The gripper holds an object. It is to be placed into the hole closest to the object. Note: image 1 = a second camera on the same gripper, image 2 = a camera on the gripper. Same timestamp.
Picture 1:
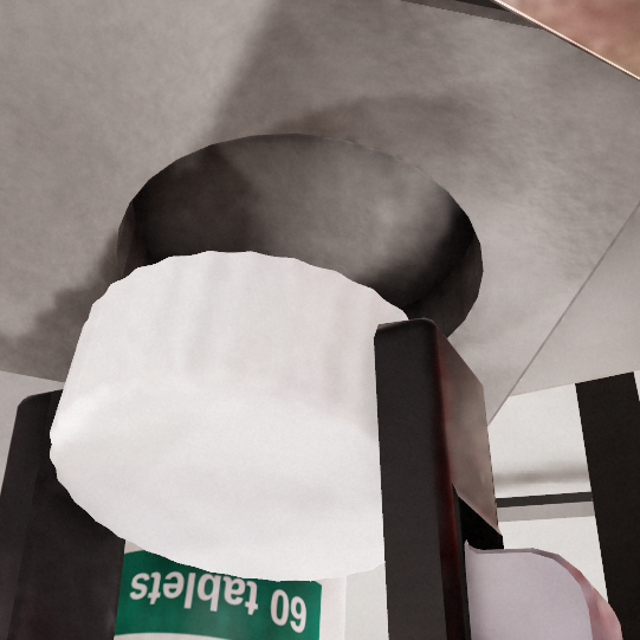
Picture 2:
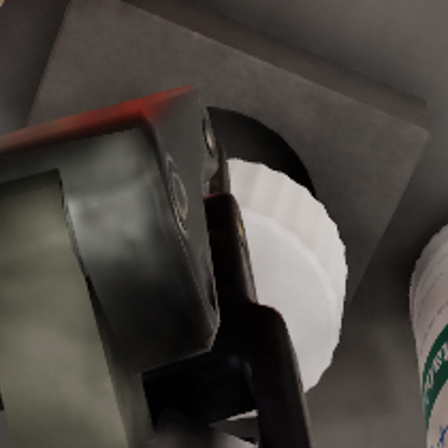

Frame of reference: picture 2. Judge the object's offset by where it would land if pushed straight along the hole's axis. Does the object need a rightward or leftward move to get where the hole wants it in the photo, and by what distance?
Leftward, 9.1 mm
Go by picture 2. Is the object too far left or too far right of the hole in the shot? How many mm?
Right, 9.1 mm
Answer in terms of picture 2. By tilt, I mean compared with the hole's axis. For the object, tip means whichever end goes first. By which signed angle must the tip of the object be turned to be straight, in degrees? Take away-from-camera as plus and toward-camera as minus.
+3°
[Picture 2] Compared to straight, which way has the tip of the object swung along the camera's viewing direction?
Toward the camera
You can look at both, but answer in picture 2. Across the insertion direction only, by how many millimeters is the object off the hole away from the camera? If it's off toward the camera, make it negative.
+3.3 mm
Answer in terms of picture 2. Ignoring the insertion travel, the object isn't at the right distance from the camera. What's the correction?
Bring it closer to the camera.
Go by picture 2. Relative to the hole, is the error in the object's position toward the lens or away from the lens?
Away from the lens
